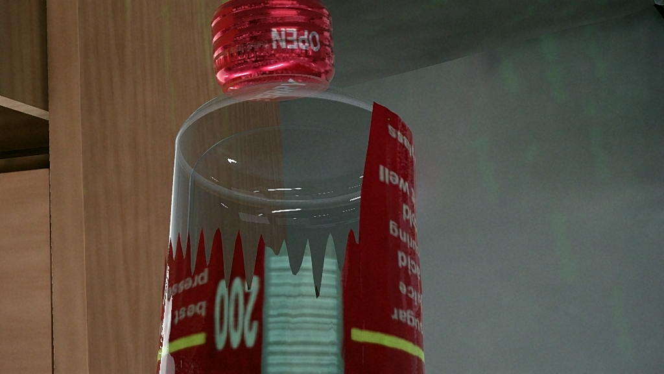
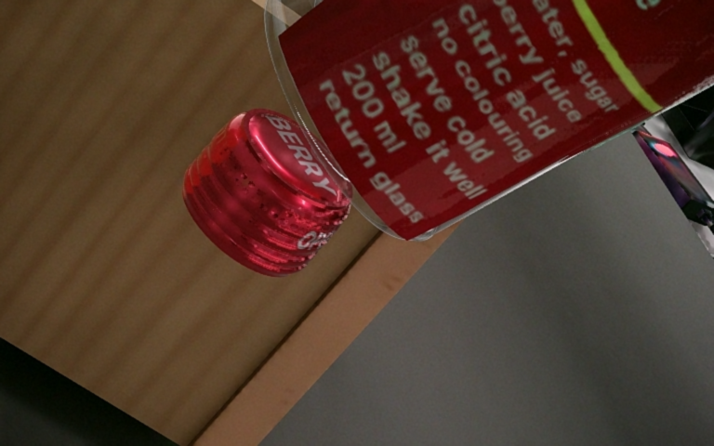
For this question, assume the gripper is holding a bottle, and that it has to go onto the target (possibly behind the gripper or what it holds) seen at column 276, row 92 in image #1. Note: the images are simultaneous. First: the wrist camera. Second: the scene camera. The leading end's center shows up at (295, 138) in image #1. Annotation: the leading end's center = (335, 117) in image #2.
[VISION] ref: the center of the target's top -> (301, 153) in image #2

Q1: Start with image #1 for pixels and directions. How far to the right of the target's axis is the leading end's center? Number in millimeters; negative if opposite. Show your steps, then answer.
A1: Leading end at (295, 138), target at (276, 92)
Gap along the axis ≈ 11.2 mm
Pushed straight on, it lands at (292, 91)
Its miss has a component of 15.8 px to the right
Scale that way ≈ 4.31 px/mm
Offset = 15.8 / 4.31 = 3.7 mm
=> +3.7
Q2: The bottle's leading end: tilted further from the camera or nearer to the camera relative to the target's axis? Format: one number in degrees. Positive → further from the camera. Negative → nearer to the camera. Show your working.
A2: If it were straight, the bottle would be seen about 80° from end-on
It's seen about 60° from end-on
Its back end leans 80 - 60 = 20° nearer to the camera, so its leading end points further from the camera
=> +20
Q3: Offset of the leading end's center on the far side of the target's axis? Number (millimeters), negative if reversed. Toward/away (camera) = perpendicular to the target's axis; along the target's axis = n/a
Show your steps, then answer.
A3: Image #1: leading end at (295, 138), target at (276, 92)
Image #2: leading end at (335, 117), target at (301, 153)
Let g be the gap along the axis, d the offset away from image #1's camera, and s the offset to the right in image #1
s ≈ 3.7 mm
In image #1 it looks 10.8 mm out along the axis: 0.97 g + 0.24 d = 10.8
In image #2 it looks 0.4 mm across the axis (right is positive): -1.0 d + 0.04 s = 0.4
Solving: g = 11.2 mm, d = -0.3 mm
=> -0.3
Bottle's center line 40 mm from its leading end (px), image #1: (292, 307)
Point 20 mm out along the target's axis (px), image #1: (281, 177)
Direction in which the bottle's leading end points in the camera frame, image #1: [-0.01, -0.90, 0.44]
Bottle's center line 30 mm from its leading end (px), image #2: (481, 37)
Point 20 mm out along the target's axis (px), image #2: (369, 75)
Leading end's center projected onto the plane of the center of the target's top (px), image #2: (298, 161)
